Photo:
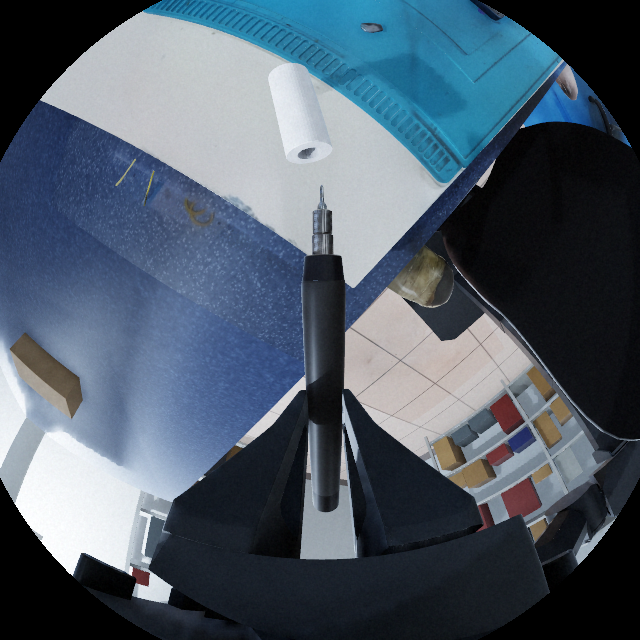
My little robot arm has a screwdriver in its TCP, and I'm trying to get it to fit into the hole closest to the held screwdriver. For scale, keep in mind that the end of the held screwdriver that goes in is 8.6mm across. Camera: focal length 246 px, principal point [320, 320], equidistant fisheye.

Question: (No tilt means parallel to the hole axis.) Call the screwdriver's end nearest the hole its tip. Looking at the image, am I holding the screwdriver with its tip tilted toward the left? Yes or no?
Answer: No
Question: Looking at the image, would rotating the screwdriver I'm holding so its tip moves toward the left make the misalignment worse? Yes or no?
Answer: No
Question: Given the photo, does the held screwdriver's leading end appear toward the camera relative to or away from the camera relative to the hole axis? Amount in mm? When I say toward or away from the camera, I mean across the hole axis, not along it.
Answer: Away, 0.4 mm
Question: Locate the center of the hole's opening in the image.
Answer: [309, 153]
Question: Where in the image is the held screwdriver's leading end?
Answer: [321, 184]
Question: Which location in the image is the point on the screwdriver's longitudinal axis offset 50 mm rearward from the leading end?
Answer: [323, 304]
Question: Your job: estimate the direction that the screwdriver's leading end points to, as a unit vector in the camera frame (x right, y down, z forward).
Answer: [-0.02, -0.98, -0.21]
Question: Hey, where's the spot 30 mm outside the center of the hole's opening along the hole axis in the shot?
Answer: [325, 216]
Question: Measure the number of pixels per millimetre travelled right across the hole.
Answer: 2.4
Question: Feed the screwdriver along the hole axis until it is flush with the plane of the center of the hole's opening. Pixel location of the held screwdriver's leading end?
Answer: [313, 152]
